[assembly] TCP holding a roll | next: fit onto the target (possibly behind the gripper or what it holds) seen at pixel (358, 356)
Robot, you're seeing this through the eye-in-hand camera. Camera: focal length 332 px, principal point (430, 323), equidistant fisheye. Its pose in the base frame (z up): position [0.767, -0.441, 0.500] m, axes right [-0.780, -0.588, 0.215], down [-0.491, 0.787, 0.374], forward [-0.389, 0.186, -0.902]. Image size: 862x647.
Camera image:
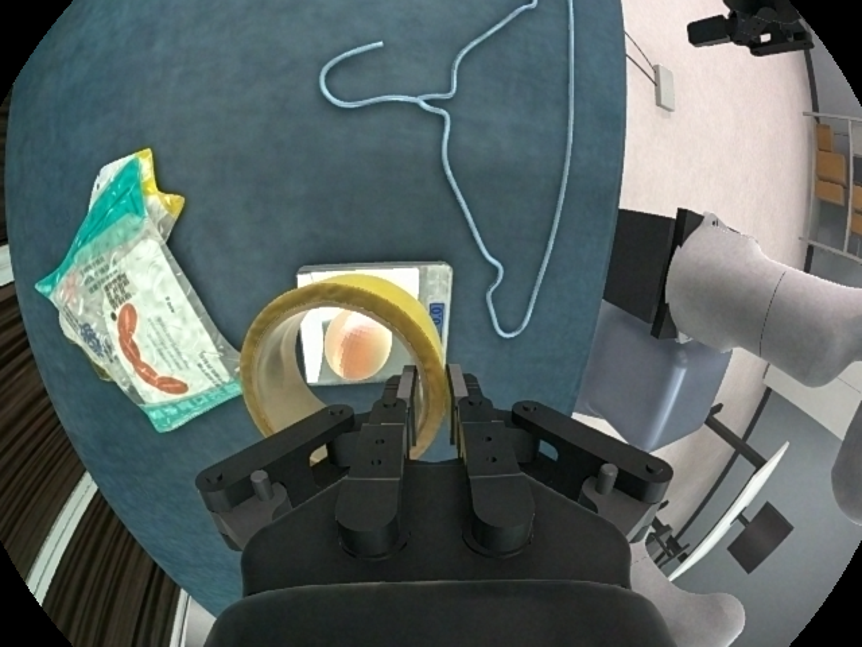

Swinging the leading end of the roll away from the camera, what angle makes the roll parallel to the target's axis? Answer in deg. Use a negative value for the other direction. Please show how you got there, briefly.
Leading end at (357, 358)
50 mm back along its center line: (335, 393)
If it were straight, that would be at (359, 407)
The difference has a component of 12.8 px closer to the camera
At about 1.74 px/mm, that's 12.8 / 1.74 = 7.4 mm
Its tail end leans asin(7.4 / 50) = 9° that way, so its leading end points farther from the camera
So: -9
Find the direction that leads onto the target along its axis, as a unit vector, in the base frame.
[0.00, 0.00, -1.00]
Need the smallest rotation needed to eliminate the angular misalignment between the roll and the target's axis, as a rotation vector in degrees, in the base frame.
[0, -15, 0]
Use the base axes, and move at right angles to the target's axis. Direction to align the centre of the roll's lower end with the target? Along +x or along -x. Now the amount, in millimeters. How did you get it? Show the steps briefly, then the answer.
Move right ≈ 1.0 mm, along [-0.83, -0.55, 0.00]
Move farther from the camera ≈ 11.1 mm, along [-0.55, 0.83, 0.00]
x: 1.0 × -0.83 + 11.1 × -0.55 = -6.9 mm
So: -x, 6.9 mm
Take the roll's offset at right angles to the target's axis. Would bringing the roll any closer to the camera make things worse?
Yes
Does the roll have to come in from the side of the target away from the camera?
No
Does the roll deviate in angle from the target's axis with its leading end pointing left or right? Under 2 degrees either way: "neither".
Right
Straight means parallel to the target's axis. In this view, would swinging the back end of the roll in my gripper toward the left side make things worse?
Yes
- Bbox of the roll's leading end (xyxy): [280, 273, 441, 430]
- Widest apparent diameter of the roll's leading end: 165 px
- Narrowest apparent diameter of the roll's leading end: 153 px
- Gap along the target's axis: 22.8 mm
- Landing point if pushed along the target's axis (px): (356, 342)
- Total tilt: 15 degrees
